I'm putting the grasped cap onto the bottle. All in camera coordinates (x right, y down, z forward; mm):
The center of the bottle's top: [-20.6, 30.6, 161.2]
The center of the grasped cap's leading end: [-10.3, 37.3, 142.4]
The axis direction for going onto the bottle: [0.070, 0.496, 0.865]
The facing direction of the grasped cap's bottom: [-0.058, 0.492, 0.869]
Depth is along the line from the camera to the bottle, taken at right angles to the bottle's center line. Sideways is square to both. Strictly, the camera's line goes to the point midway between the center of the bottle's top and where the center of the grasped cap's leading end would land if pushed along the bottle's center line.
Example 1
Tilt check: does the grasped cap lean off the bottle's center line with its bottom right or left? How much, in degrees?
6° left
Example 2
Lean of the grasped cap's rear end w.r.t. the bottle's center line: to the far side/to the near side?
Near side
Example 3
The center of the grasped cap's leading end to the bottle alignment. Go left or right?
Left
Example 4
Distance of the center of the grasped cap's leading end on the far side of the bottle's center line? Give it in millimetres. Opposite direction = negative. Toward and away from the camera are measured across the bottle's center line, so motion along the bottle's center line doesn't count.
-18.7
